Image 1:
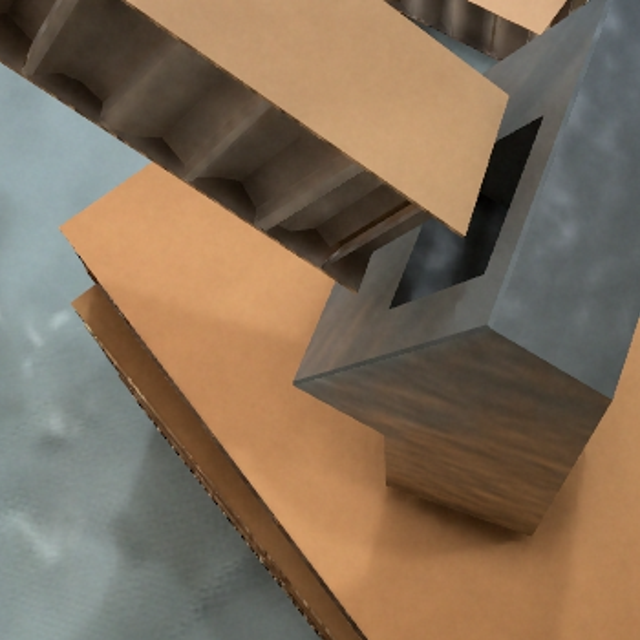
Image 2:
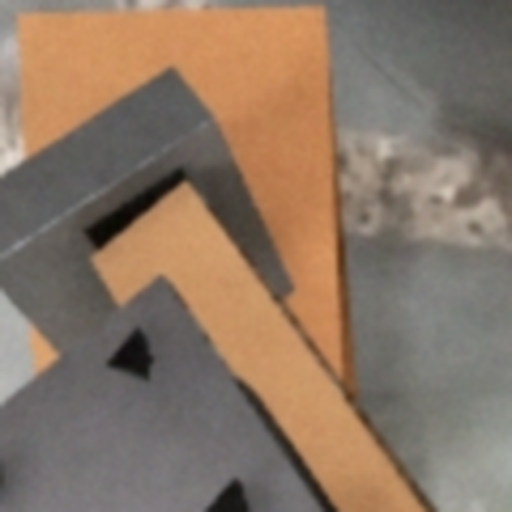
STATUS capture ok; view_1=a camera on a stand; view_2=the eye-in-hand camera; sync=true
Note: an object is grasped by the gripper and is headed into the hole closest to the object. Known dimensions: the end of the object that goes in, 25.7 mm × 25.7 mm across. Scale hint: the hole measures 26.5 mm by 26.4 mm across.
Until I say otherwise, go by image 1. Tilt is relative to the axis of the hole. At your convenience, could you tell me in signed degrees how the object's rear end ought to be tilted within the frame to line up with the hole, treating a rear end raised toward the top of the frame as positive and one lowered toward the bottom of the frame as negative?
-3°

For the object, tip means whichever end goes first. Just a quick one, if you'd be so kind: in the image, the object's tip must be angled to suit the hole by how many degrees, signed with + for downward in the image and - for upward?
-3°

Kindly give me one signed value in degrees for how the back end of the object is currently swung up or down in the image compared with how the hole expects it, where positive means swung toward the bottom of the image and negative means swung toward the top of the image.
-3°

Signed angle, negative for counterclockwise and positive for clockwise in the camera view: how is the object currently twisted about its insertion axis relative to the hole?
-9°

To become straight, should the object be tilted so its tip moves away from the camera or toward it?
It should be tilted so its tip moves toward the camera.

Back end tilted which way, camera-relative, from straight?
Toward the camera.
